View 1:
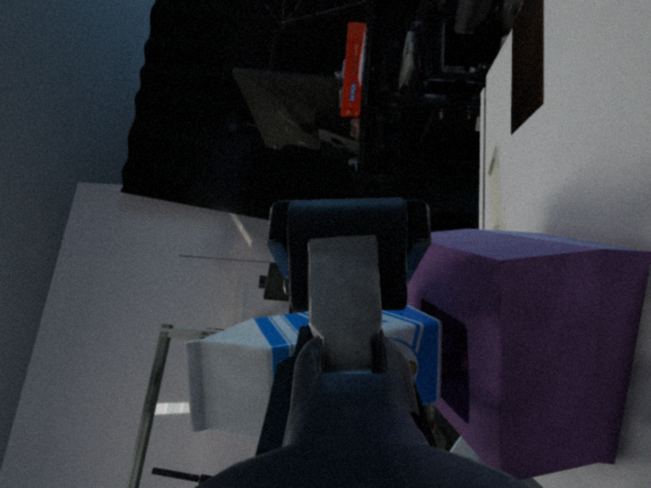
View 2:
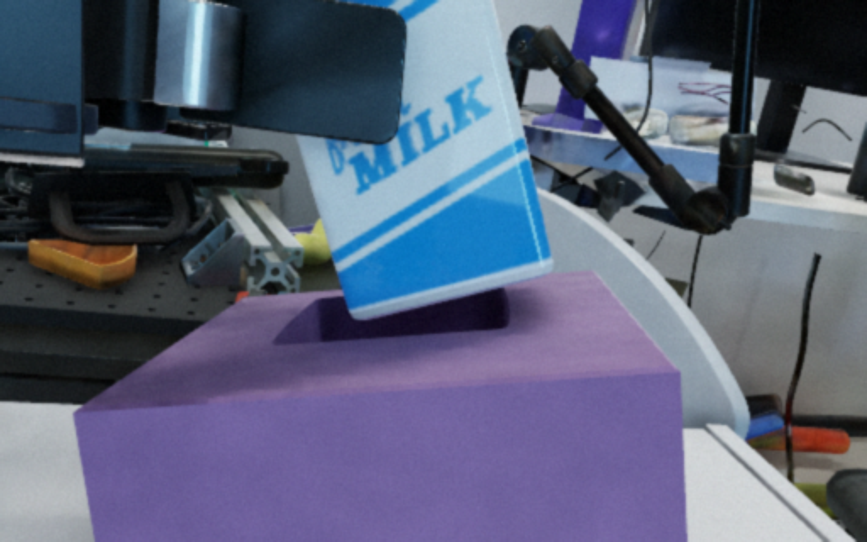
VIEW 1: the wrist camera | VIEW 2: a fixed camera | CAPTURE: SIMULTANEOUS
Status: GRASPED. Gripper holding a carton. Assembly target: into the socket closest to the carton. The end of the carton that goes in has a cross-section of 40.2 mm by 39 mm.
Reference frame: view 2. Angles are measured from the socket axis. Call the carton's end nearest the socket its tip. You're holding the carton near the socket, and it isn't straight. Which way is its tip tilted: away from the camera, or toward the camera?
away

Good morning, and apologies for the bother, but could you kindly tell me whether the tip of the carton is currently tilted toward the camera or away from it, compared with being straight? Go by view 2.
Away

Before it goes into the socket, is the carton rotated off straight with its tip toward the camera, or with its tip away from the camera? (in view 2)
It's rotated with its tip away from the camera.

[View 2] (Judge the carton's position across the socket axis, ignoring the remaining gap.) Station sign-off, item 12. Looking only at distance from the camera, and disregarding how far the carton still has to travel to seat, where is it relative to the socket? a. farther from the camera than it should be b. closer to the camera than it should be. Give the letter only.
b

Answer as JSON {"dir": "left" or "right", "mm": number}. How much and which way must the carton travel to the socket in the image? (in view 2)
{"dir": "left", "mm": 12}

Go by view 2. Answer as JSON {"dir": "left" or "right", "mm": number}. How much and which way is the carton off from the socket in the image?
{"dir": "right", "mm": 12}

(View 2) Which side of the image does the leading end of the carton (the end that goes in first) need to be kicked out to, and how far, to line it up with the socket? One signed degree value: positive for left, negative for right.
10°
